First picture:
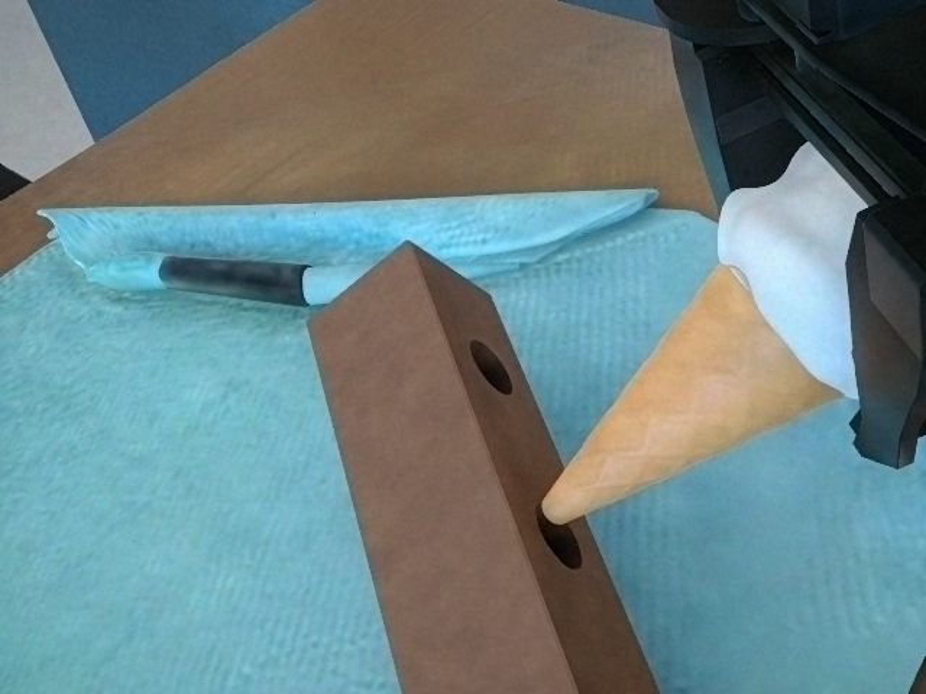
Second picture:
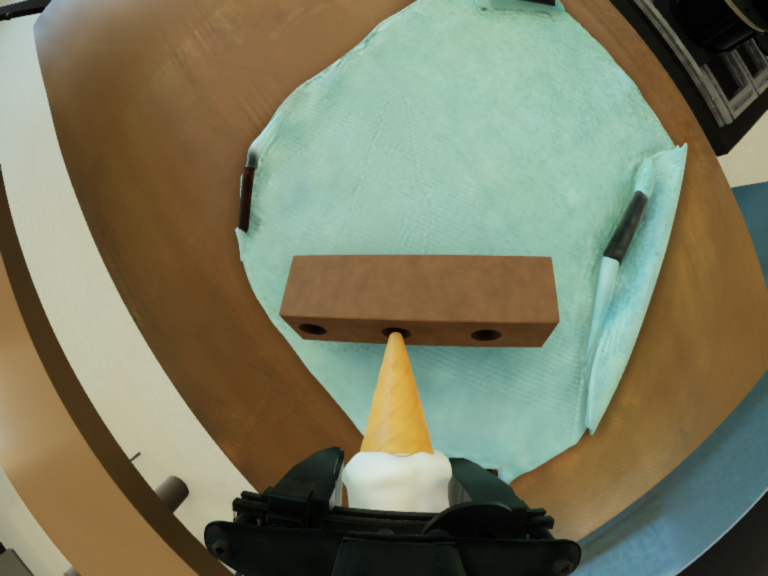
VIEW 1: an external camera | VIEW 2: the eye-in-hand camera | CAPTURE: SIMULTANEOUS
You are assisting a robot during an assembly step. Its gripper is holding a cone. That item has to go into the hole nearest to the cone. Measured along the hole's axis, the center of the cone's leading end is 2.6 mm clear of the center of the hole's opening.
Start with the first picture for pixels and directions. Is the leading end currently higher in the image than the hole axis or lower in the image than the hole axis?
higher
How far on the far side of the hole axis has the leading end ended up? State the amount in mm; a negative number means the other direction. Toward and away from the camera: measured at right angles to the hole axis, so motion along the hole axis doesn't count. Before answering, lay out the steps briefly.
The first picture: leading end at (547, 516), hole at (558, 535)
The second picture: leading end at (395, 332), hole at (396, 333)
Let g be the gap along the axis, d the offset away from the first picture's camera, and s the offset downward in the first picture
s ≈ -4.1 mm
In the first picture it looks 0.0 mm out along the axis: 0.93 g + 0.37 d = 0.0
In the second picture it looks -0.3 mm across the axis (right is positive): 0.57 d - 0.82 s = -0.3
Solving: g = 2.6 mm, d = -6.4 mm
Answer: -6.4
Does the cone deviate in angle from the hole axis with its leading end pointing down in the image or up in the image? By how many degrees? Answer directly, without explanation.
down, 6°
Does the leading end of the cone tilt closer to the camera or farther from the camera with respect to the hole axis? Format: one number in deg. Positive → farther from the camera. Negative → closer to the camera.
-1
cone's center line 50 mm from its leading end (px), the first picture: (767, 338)
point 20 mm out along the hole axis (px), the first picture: (646, 482)
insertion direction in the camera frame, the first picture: [-0.75, 0.56, 0.35]
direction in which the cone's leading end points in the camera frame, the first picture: [-0.70, 0.64, 0.31]
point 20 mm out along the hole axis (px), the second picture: (392, 375)
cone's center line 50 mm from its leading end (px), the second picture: (396, 447)
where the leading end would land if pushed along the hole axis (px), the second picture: (396, 327)
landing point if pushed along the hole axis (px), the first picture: (536, 523)
